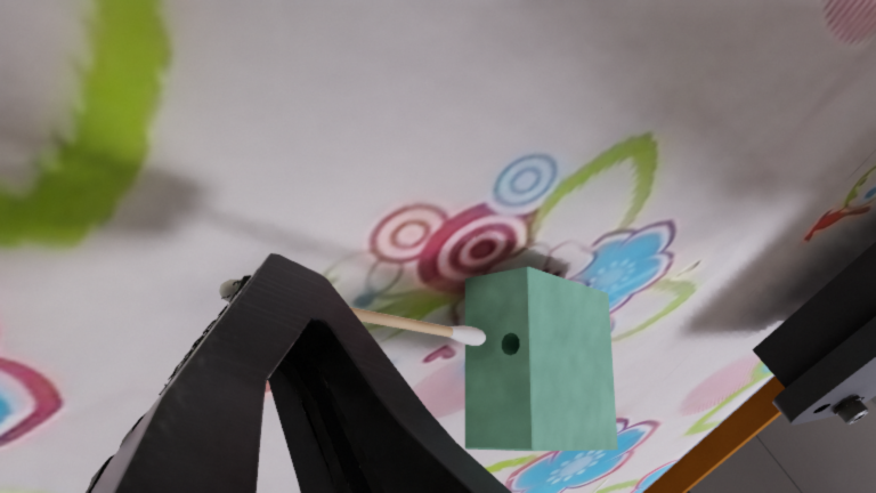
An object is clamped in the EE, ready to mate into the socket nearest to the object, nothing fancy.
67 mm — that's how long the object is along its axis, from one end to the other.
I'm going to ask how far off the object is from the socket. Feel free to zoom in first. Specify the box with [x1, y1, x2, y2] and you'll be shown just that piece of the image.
[380, 260, 560, 440]
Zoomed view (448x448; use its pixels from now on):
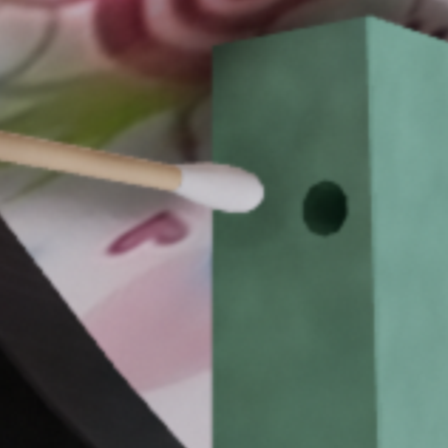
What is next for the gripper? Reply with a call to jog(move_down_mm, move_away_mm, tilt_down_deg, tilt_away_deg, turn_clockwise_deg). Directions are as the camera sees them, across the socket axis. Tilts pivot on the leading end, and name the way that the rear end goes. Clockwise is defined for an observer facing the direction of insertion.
jog(0.2, -2.8, 0, 1, 0)
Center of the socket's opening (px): (324, 208)
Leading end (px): (257, 194)
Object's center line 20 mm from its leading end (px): (110, 165)
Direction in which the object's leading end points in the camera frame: [0.66, 0.22, 0.72]
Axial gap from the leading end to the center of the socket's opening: 6.7 mm
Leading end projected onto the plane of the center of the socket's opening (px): (301, 202)
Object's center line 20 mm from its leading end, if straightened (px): (108, 166)
